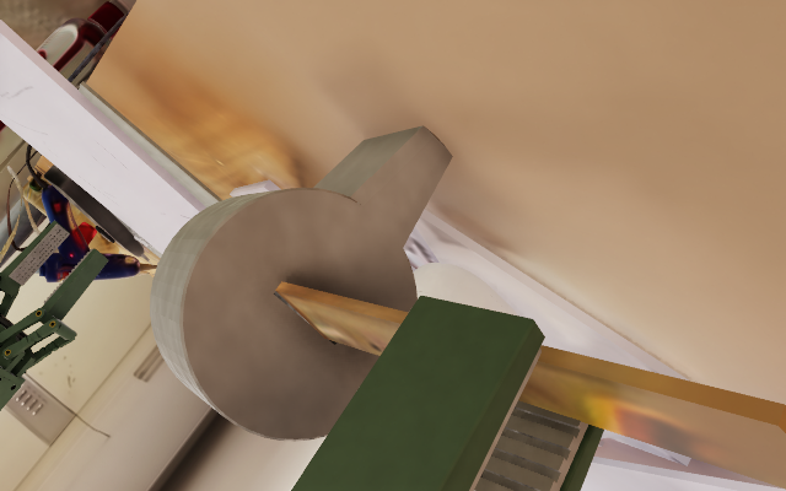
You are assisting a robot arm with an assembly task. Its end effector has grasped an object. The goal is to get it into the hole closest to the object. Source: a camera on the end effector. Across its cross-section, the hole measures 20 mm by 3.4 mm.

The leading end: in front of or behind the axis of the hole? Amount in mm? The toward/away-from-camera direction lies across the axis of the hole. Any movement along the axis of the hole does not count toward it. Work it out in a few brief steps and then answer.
Leading end at (302, 310), hole at (309, 314)
Gap along the axis ≈ 4.5 mm
Pushed straight in, it lands at (295, 308)
Its miss has a component of 15.2 px toward the viewer
Scale that way ≈ 3.98 px/mm
Offset = 15.2 / 3.98 = 3.8 mm
So: 3.8 mm in front
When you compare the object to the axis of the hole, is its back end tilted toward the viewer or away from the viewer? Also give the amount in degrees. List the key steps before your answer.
If it were straight, the object would be seen about 22° from end-on
It's seen about 41° from end-on
Its back end leans 41 - 22 = 19° away from the viewer, so its leading end points toward the viewer
So: 19 degrees away
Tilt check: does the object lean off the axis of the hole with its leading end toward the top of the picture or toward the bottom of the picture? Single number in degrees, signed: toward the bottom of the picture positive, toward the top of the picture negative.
-1
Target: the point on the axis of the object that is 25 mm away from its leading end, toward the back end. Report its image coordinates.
(380, 332)
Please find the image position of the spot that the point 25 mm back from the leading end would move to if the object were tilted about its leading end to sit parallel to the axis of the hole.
(348, 322)
